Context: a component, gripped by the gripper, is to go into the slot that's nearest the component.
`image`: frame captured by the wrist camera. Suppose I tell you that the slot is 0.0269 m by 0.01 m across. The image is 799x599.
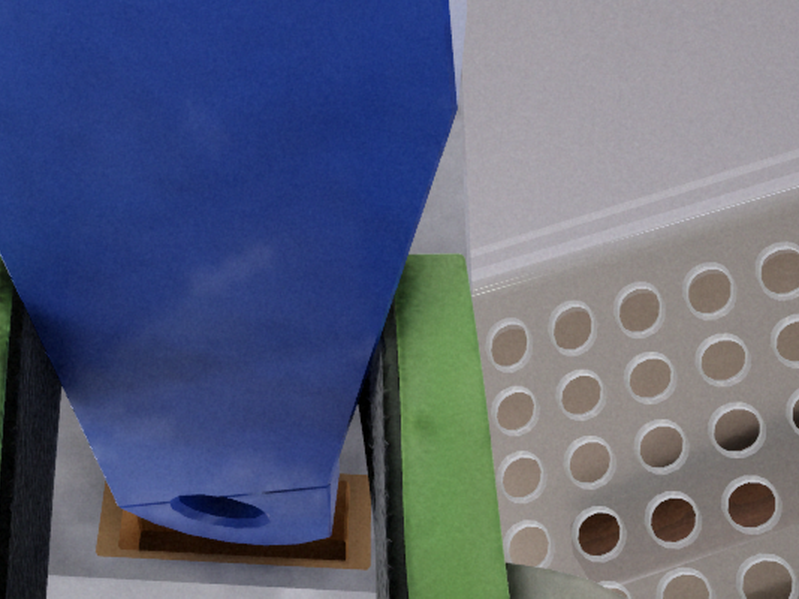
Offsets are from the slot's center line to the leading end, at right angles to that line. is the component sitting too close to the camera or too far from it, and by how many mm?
too close to the camera, 0.6 mm
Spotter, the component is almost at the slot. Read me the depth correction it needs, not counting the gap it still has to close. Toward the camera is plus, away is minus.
-0.6 mm
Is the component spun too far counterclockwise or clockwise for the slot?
Clockwise
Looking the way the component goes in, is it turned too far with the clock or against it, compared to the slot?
With it
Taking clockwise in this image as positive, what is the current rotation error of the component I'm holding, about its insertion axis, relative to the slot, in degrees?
+6°
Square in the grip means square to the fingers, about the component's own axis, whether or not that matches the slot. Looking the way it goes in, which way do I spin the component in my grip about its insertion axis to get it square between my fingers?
Counterclockwise
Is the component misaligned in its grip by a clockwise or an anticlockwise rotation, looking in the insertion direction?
Clockwise
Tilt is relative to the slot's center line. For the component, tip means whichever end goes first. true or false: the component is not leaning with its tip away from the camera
false
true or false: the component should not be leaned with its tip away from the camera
true
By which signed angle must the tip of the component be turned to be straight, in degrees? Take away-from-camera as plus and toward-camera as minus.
-8°
